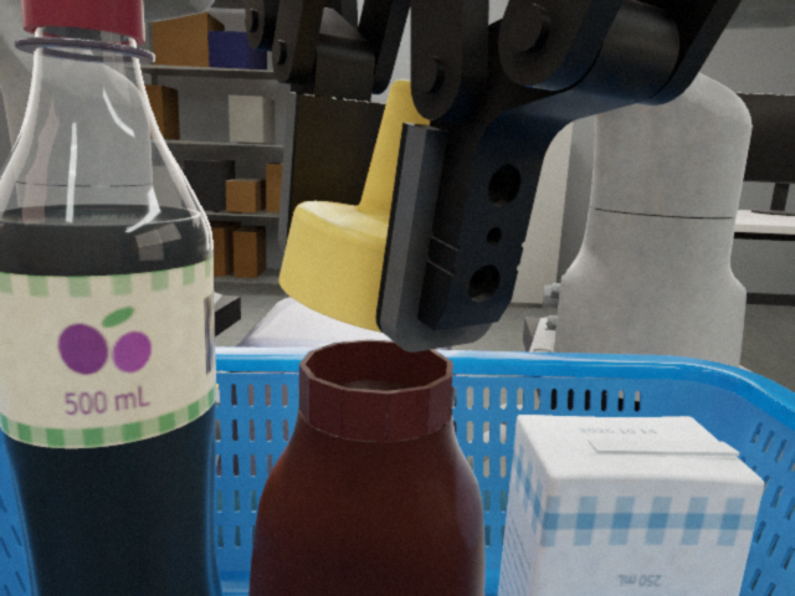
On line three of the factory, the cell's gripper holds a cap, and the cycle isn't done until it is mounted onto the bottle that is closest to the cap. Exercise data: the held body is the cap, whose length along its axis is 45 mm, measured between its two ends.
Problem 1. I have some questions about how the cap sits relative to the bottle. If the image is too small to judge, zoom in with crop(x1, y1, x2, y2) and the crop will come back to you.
crop(130, 50, 620, 540)
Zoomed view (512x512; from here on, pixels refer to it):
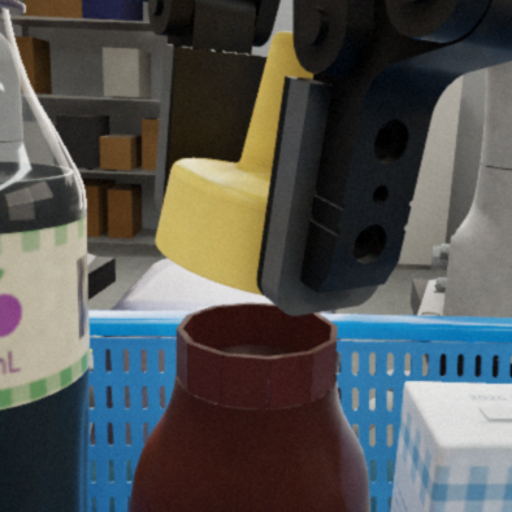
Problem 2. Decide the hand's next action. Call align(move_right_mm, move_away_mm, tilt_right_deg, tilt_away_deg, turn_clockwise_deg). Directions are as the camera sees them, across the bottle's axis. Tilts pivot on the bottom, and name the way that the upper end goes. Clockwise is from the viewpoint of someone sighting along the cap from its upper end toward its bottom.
align(1.5, 2.3, -13, 2, 0)
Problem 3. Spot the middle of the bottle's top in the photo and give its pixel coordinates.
(258, 327)
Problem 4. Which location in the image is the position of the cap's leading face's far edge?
(254, 239)
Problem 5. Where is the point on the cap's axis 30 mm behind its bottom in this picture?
(291, 117)
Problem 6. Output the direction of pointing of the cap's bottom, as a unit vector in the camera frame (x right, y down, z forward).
[-0.26, 0.93, 0.25]
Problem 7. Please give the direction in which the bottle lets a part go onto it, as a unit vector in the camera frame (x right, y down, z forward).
[-0.04, 0.97, 0.24]
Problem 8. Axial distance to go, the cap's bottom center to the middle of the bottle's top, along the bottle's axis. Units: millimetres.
14.9 mm
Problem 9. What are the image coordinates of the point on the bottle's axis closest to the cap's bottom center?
(260, 259)
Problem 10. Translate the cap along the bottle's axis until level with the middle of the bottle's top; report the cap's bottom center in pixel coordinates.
(251, 330)
